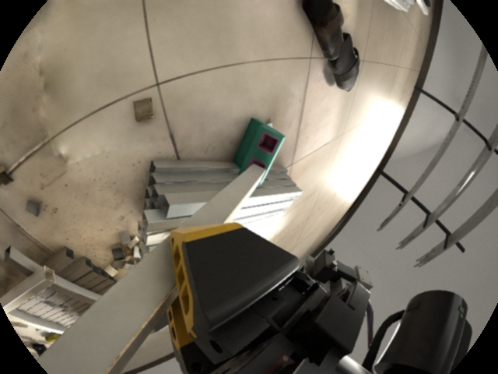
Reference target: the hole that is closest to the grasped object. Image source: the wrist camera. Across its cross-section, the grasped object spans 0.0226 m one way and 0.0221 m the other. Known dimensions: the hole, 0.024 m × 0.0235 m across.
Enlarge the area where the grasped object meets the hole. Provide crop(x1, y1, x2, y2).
crop(210, 120, 310, 220)
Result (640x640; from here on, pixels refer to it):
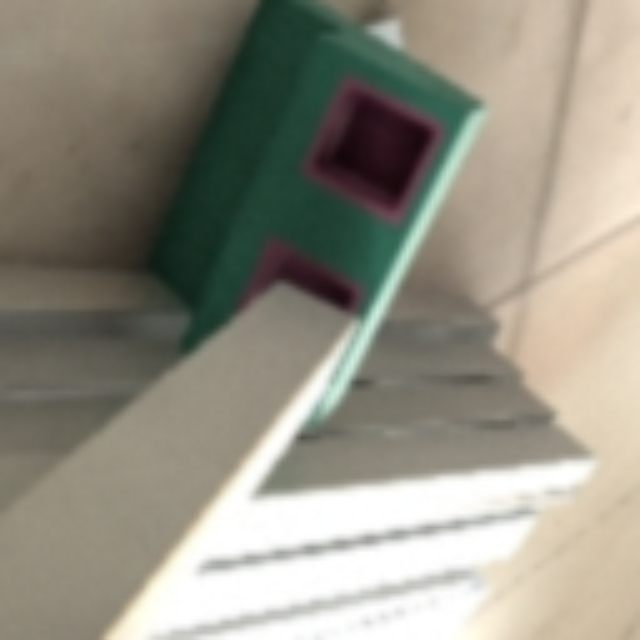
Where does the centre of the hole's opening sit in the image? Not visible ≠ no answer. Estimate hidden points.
(296, 308)
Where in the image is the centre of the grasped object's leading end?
(301, 337)
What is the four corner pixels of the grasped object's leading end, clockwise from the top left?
(278, 278), (359, 318), (324, 394), (245, 355)
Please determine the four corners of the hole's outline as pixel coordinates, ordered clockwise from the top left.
(275, 248), (355, 293), (317, 368), (240, 324)
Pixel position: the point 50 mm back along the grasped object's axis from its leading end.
(251, 391)
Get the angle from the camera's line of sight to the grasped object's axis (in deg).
18.5 degrees
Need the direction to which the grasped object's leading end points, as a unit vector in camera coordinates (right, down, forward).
[0.25, -0.31, 0.92]
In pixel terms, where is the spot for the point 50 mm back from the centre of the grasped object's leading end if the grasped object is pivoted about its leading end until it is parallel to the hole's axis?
(226, 396)
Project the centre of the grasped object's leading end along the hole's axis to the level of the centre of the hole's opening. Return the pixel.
(315, 326)
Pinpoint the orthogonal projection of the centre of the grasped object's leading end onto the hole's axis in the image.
(282, 318)
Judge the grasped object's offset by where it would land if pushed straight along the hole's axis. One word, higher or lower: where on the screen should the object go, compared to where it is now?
higher
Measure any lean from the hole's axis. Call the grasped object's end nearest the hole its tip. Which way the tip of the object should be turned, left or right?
It should be turned to the right.
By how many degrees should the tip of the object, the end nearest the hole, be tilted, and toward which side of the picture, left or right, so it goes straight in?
6.5° to the right
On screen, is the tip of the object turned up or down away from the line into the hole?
down
